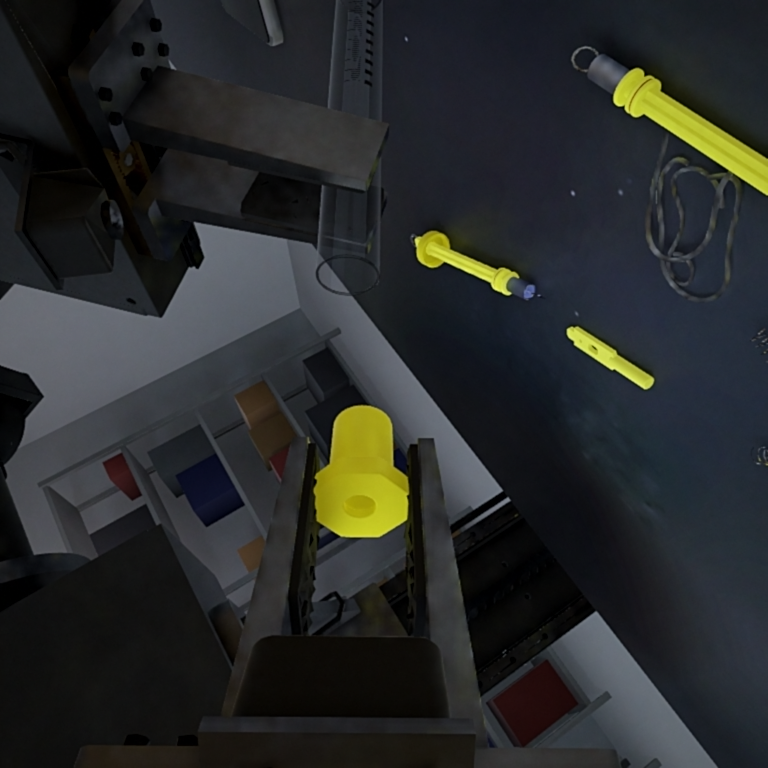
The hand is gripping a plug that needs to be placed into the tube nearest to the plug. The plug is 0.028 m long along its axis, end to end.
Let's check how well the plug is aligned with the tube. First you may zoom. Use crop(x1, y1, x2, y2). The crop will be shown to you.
crop(130, 200, 560, 630)
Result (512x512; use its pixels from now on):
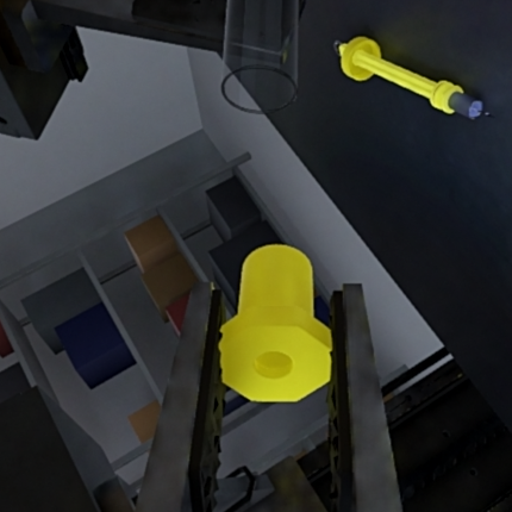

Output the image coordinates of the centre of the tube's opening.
[259, 91]

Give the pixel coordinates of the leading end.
[277, 270]

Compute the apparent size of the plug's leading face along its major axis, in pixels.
69

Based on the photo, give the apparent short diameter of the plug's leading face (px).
51

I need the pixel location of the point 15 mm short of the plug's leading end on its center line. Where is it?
[275, 317]

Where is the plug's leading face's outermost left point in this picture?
[242, 268]

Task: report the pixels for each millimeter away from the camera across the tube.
2.5

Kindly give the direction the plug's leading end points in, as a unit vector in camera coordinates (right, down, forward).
[0.00, -0.62, 0.79]

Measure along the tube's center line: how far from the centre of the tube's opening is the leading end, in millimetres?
44 mm

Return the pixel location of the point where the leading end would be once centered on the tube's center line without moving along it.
[252, 251]

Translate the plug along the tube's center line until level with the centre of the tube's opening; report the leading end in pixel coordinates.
[281, 115]

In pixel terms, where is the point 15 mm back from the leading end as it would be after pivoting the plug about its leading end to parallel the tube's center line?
[275, 332]

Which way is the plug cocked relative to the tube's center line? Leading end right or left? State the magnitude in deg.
1° right

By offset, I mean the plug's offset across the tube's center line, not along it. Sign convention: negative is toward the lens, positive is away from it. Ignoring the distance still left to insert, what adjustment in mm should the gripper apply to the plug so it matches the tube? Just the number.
-10

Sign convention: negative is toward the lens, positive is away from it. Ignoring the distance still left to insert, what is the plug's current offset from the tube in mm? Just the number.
10

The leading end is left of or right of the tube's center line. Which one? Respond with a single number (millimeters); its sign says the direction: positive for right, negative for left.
+6

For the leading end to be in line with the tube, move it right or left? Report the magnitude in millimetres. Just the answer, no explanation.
6 mm left

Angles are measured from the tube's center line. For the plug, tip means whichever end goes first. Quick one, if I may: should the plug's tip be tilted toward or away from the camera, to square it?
Toward

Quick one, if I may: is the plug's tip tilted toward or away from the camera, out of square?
Away
